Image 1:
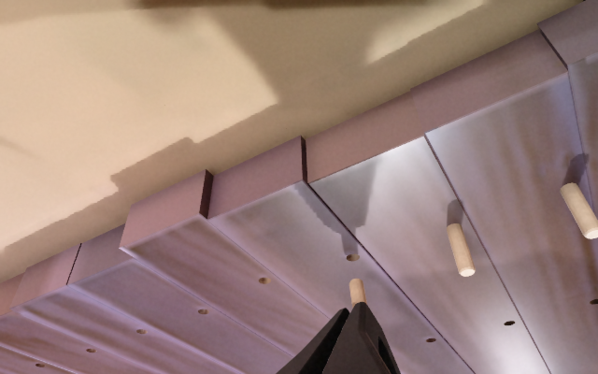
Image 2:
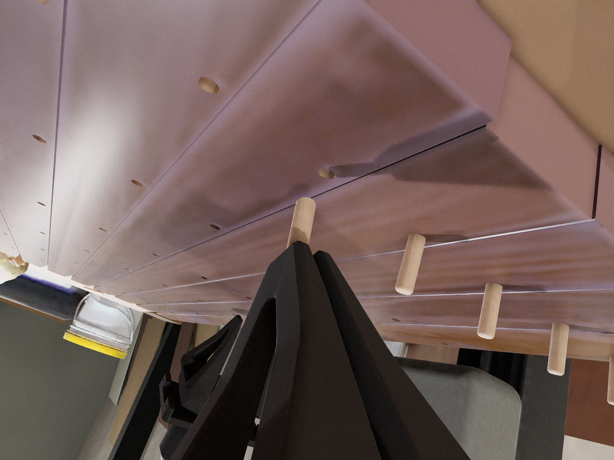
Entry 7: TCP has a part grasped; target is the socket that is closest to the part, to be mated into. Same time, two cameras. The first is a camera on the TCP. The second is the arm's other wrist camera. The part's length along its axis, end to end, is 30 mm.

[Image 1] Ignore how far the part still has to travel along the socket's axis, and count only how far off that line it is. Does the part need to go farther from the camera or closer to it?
Closer to the camera, by 3.6 mm.
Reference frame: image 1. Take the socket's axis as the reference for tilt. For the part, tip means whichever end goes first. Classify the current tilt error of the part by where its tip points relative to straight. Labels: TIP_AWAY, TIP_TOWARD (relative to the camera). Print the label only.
TIP_AWAY
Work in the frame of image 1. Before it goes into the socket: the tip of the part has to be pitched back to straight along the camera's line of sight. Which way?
Toward the lens
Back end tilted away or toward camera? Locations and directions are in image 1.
toward
